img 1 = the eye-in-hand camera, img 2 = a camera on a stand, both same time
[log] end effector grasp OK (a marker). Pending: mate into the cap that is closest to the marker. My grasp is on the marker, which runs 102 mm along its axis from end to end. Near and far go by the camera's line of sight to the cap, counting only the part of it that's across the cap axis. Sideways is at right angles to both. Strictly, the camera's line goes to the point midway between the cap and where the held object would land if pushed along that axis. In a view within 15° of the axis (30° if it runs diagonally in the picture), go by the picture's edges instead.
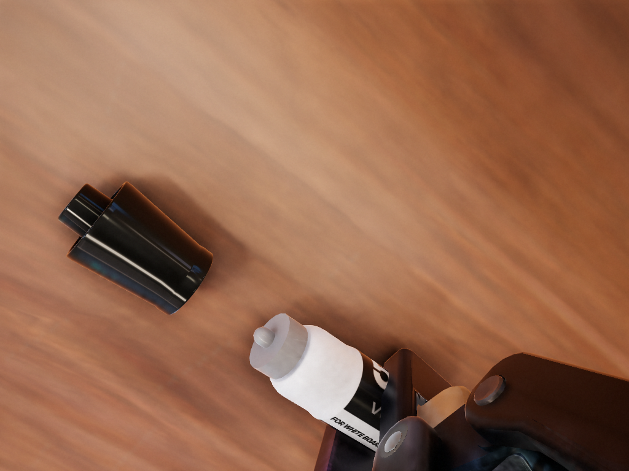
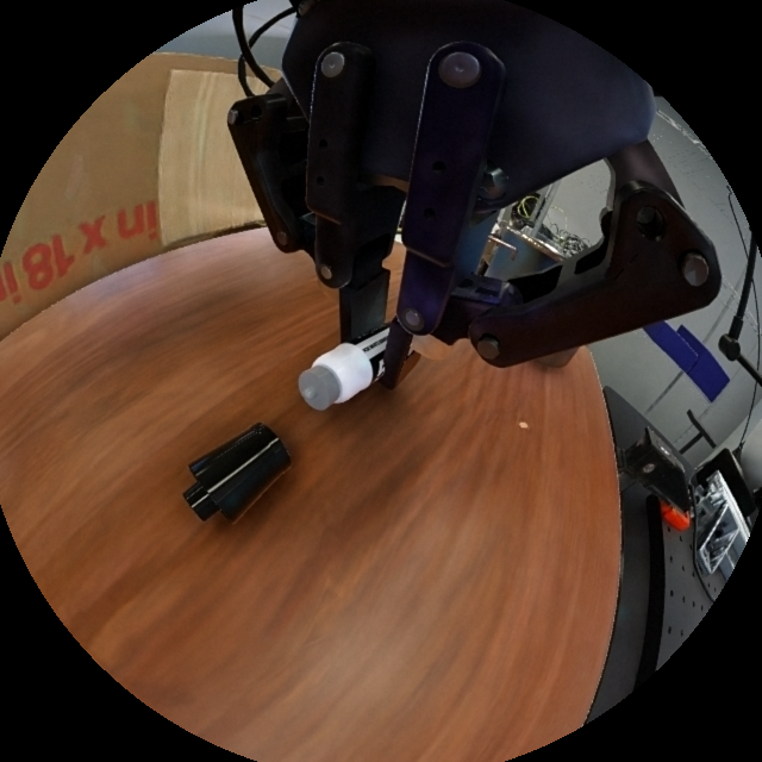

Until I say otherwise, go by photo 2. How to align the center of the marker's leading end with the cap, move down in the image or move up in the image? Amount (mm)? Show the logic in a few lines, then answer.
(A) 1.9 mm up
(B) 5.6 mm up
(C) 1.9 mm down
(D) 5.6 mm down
Leading end at (304, 397), cap at (272, 445)
Gap along the axis ≈ 15.4 mm
Pushed straight in, it lands at (263, 425)
Its miss has a component of 20.9 px up in the image
Scale that way ≈ 3.73 px/mm
Offset = 20.9 / 3.73 = 5.6 mm
Answer: D
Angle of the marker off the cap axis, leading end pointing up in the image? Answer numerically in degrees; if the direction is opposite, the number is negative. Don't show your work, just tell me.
2
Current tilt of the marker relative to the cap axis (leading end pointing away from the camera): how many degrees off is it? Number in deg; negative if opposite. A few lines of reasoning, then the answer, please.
Leading end at (304, 397)
30 mm back along its center line: (363, 360)
If it were straight, that would be at (364, 355)
The difference has a component of 3.9 px farther from the camera
At about 1.93 px/mm, that's 3.9 / 1.93 = 2.0 mm
Its rear end leans asin(2.0 / 30) = 4° that way, so its leading end points closer to the camera
Answer: -4
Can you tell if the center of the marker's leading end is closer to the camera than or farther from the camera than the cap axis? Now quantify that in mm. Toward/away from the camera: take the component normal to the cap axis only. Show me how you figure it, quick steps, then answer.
Photo 2: leading end at (304, 397), cap at (272, 445)
Photo 1: leading end at (255, 331), cap at (190, 284)
Let g be the gap along the axis, d the offset away from photo 2's camera, and s the offset downward in photo 2
s ≈ -5.6 mm
In photo 2 it looks 15.8 mm out along the axis: 0.95 g - 0.31 d - 0.01 s = 15.8
In photo 1 it looks 0.1 mm across the axis (down is positive): -0.86 d + 0.51 s = 0.1
Solving: g = 15.5 mm, d = -3.4 mm
Answer: 3.4 mm closer
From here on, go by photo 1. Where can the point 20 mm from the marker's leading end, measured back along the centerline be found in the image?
(325, 375)
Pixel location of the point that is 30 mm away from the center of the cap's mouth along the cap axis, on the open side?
(296, 359)
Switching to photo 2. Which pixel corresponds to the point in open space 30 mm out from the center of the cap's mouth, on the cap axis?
(341, 392)
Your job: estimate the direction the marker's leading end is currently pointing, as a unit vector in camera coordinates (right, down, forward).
[-0.53, 0.41, -0.75]
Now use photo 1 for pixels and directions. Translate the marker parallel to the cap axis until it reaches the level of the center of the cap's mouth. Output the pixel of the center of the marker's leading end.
(195, 289)
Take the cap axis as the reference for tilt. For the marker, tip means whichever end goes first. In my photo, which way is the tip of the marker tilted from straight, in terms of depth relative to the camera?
Toward the camera
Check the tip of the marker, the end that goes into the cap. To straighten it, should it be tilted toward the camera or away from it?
Away from it
